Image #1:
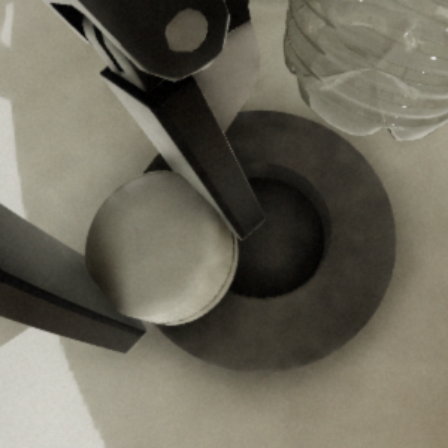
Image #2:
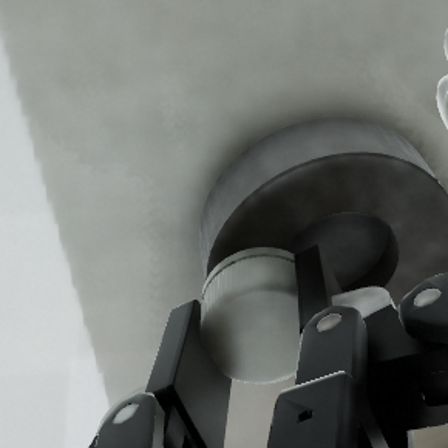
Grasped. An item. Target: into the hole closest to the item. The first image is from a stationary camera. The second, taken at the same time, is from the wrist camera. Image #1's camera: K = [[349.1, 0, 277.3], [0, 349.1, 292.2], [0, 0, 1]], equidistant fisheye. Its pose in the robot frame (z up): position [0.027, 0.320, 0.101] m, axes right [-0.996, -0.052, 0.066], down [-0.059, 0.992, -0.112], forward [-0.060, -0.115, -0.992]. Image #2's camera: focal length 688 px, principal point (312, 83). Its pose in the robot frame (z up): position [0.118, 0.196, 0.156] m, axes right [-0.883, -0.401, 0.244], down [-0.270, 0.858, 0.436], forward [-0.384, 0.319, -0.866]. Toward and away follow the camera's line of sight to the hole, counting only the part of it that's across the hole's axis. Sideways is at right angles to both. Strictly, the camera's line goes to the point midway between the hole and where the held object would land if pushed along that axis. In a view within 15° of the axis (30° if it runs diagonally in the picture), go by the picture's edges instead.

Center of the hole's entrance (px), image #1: (261, 226)
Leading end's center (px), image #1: (173, 257)
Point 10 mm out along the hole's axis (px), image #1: (262, 212)
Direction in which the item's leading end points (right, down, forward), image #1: [0.11, 0.17, 0.98]
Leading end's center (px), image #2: (261, 297)
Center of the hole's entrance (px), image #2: (337, 265)
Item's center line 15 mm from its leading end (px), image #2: (263, 337)
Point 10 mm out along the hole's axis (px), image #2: (348, 291)
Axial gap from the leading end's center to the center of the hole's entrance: 6 mm
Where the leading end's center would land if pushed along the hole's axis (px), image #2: (257, 282)
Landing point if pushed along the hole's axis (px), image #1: (178, 262)
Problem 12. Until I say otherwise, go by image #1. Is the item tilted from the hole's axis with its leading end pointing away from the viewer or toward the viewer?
Toward
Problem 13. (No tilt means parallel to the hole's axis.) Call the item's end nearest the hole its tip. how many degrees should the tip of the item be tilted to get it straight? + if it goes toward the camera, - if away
-6.9°
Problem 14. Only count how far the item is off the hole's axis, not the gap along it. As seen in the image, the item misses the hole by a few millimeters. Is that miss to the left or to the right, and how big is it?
To the left, 22 mm
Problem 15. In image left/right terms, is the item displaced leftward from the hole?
Yes
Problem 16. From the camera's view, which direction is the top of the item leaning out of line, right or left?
Left
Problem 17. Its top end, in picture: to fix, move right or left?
right
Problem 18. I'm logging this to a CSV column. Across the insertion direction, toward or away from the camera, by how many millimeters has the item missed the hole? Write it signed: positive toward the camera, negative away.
1
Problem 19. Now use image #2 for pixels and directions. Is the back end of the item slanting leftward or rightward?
It slants leftward.
